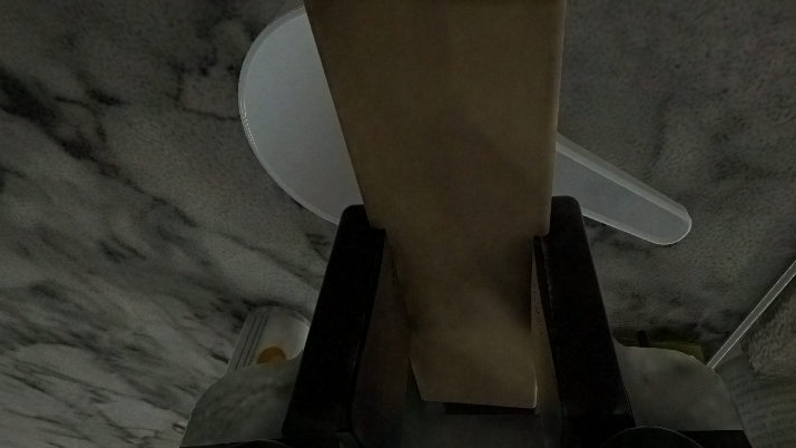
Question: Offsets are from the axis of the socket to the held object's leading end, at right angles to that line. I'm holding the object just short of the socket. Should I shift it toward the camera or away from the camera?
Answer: I should shift it away from the camera.

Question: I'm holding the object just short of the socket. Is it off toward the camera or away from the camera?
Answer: It's off toward the camera.

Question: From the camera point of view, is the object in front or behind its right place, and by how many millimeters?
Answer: In front, 2 mm

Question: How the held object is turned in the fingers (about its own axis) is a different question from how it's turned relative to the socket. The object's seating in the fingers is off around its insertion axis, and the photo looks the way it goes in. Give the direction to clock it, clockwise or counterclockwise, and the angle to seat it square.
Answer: counterclockwise, 8°

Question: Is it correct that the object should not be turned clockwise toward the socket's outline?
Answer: Yes
